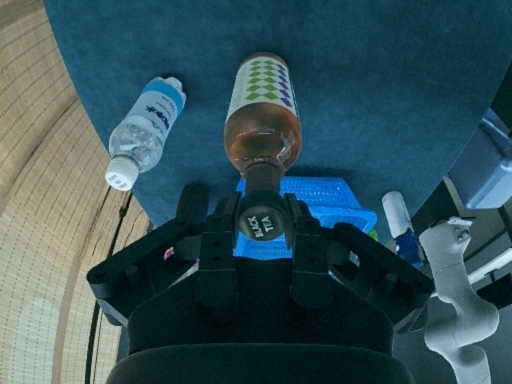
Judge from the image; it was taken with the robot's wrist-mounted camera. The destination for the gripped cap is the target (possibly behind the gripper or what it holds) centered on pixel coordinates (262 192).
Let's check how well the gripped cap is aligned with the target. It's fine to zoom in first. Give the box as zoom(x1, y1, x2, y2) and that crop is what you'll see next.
zoom(250, 140, 350, 240)
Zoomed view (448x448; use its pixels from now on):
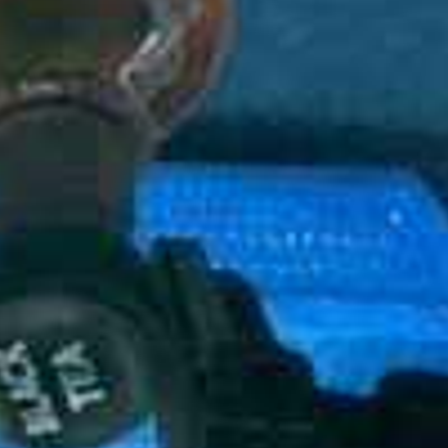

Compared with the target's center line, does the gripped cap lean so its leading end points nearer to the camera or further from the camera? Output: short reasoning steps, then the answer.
If it were straight, the gripped cap would be seen about 57° from end-on
It's seen about 36° from end-on
Its tail end leans 57 - 36 = 21° nearer to the camera, so its leading end points further from the camera
=> further

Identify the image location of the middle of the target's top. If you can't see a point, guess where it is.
(54, 234)

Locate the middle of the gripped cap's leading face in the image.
(57, 308)

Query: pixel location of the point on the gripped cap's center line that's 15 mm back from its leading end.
(55, 375)

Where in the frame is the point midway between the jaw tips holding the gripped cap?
(55, 310)

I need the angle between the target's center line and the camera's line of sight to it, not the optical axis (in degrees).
53°

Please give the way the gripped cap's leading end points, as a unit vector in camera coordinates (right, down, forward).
[0.03, -0.53, 0.85]

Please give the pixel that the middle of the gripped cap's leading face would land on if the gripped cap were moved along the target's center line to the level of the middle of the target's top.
(58, 235)

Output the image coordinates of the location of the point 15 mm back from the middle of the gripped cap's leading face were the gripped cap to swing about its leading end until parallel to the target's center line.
(55, 401)

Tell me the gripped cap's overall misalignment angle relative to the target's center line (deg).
21°
